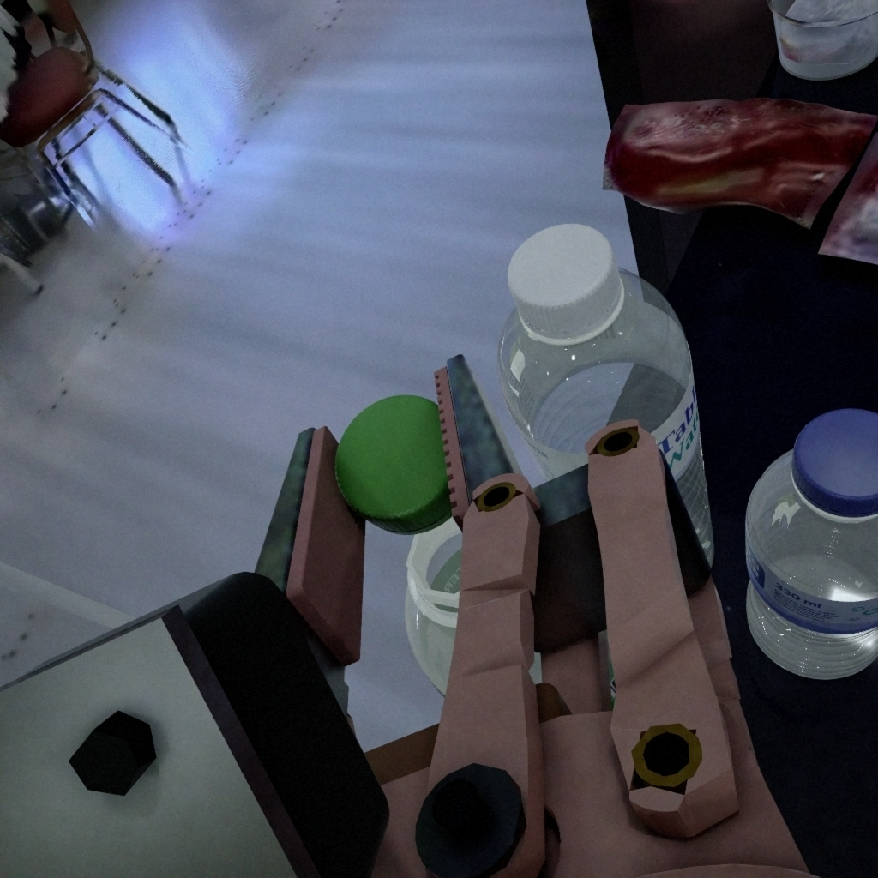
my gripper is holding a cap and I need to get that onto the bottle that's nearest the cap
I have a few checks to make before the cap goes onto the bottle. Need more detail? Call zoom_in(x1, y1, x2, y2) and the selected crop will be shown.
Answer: zoom_in(290, 320, 600, 630)
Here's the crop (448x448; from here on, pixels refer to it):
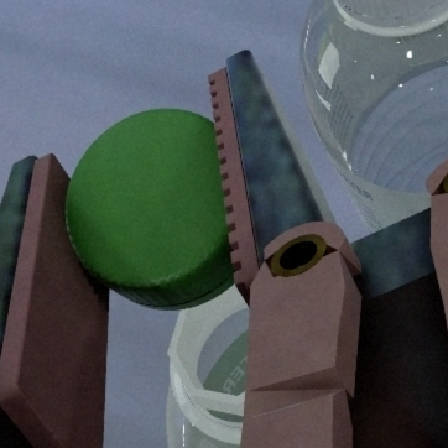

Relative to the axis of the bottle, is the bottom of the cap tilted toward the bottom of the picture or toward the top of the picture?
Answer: Up

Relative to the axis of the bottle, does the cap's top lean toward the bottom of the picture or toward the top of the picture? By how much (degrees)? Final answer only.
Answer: 7° down

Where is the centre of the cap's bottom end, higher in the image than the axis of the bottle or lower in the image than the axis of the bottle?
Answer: Higher

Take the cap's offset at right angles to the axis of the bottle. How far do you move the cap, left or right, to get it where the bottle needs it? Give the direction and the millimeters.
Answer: 2 mm left

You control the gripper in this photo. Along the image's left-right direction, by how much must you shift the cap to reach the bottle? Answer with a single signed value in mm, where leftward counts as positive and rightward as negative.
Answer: +2 mm

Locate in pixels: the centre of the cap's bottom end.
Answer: (178, 219)

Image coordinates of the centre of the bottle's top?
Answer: (231, 338)

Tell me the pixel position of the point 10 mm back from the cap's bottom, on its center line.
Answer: (153, 197)

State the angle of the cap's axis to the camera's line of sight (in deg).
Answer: 29

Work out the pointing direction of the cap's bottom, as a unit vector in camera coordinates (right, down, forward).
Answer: [0.34, 0.36, 0.87]

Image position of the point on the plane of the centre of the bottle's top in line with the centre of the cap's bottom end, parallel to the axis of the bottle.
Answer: (239, 290)
